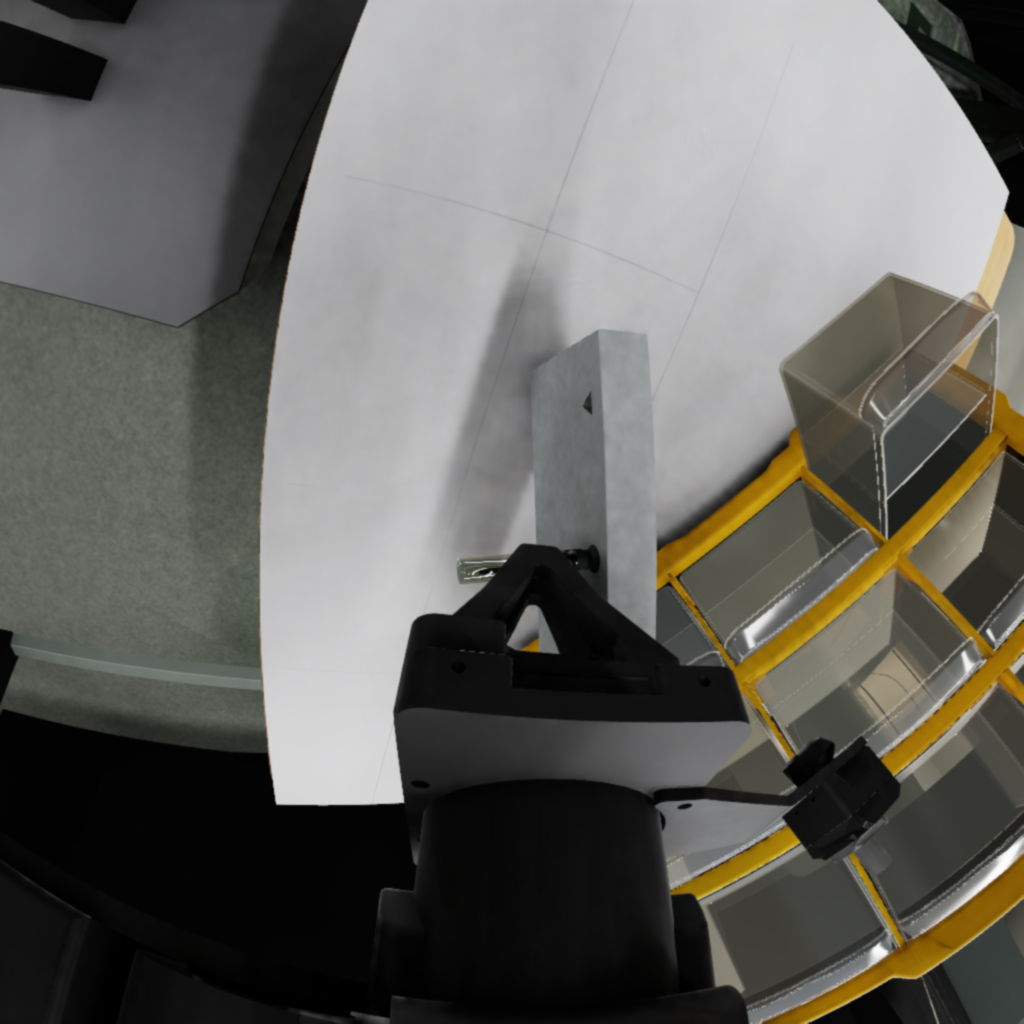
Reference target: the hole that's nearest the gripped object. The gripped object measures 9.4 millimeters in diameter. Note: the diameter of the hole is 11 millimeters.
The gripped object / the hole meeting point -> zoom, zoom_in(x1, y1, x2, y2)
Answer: zoom_in(540, 500, 640, 600)
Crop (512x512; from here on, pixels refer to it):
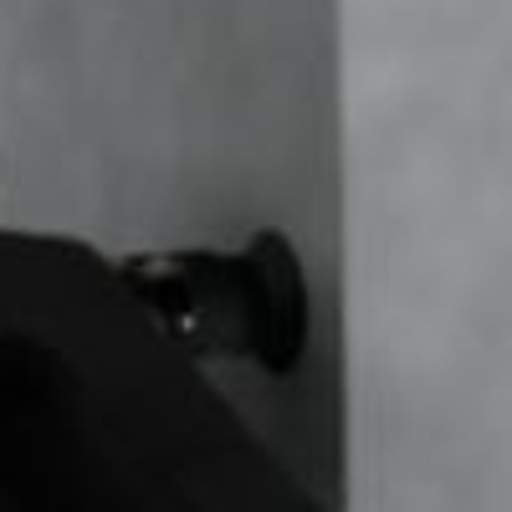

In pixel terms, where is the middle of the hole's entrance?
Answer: x=273, y=302

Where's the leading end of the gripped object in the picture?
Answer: x=252, y=304

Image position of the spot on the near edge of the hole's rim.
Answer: x=307, y=298

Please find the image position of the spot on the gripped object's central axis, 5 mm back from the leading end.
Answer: x=191, y=310

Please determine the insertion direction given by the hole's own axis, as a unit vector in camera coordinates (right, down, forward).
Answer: [0.95, -0.05, 0.30]

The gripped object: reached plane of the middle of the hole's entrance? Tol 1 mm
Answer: yes

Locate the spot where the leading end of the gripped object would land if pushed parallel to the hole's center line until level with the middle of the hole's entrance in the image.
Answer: x=259, y=304

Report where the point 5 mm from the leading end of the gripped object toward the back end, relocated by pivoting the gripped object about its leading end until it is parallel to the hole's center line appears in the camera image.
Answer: x=192, y=310

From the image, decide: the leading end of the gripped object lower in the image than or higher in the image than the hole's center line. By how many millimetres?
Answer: lower, 0.1 mm

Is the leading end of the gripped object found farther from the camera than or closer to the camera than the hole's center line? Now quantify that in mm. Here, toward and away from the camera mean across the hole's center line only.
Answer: farther, 2.4 mm

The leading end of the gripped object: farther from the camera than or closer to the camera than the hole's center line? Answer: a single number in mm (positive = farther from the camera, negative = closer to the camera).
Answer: 2.4
